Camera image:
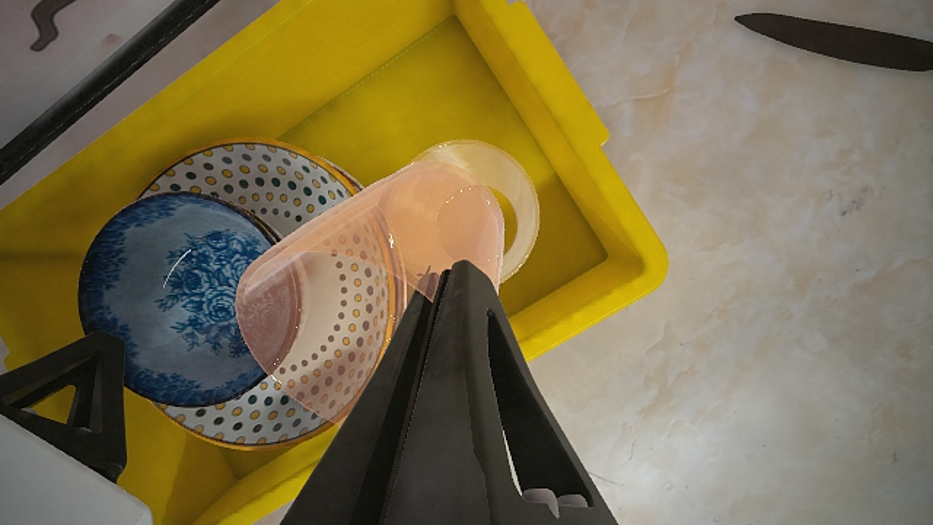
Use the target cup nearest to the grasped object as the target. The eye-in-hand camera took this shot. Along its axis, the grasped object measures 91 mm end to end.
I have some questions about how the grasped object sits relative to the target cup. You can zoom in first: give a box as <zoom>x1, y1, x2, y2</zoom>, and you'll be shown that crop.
<zoom>260, 10, 700, 450</zoom>
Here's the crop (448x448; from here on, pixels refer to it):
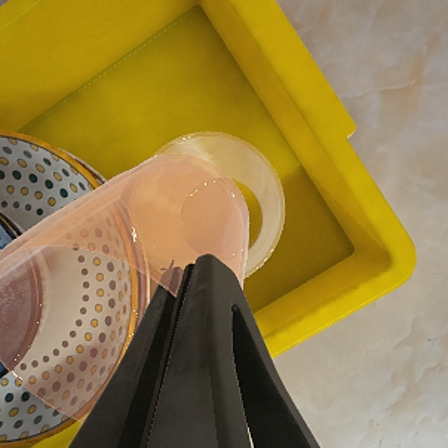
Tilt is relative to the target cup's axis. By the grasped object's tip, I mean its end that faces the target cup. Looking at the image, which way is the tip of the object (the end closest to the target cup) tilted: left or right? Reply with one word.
right
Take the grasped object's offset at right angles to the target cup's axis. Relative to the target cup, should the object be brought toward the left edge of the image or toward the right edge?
It should be brought toward the right edge.
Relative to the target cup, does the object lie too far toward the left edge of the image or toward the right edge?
It lies too far toward the left edge.
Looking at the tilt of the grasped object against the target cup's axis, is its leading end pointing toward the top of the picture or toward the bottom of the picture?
Up
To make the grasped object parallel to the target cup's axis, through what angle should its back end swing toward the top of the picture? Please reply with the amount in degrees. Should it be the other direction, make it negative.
32
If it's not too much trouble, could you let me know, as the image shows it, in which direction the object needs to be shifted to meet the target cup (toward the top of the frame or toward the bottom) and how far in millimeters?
Toward the top of the frame, 4.8 mm
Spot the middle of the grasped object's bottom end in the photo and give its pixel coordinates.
(185, 215)
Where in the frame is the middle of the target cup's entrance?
(205, 210)
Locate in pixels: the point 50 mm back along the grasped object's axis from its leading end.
(144, 278)
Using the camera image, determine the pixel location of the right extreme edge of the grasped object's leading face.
(250, 220)
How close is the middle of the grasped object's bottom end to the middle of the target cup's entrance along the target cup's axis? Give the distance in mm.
Can't tell exactly when looking along the axis: roughly 13 to 38 mm. A look from the side would help.
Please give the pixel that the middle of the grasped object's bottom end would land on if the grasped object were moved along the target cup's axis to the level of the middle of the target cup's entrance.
(195, 219)
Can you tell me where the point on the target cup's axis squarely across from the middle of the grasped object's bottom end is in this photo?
(197, 204)
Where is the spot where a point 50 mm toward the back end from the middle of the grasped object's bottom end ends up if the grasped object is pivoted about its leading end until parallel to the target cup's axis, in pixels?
(160, 205)
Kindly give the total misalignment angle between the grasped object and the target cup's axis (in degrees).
34°
